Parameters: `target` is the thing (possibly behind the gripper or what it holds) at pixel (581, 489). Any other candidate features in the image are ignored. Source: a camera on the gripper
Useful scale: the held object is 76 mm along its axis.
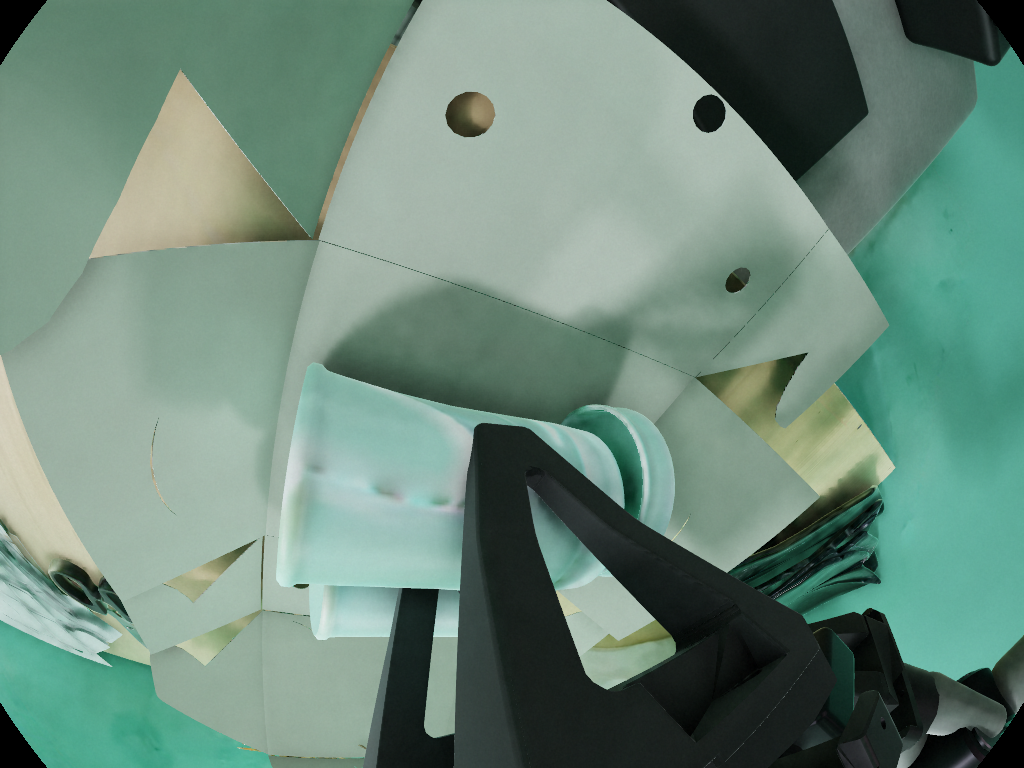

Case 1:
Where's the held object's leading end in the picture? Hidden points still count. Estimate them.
(567, 509)

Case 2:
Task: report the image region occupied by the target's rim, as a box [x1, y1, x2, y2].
[535, 408, 642, 570]

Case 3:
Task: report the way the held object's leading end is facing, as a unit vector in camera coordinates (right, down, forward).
[0.86, 0.22, 0.46]

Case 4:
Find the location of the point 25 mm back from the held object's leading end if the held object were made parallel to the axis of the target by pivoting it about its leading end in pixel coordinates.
(491, 503)

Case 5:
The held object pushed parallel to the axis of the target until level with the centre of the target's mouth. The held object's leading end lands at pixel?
(573, 509)

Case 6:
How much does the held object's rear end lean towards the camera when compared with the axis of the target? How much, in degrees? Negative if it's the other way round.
0

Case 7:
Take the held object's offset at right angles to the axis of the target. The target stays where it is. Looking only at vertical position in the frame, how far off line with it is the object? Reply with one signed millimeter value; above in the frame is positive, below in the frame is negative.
-6 mm

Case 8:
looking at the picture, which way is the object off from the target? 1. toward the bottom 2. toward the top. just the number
1

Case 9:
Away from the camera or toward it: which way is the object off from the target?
away

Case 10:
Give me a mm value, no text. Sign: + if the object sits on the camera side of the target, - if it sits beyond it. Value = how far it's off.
-3
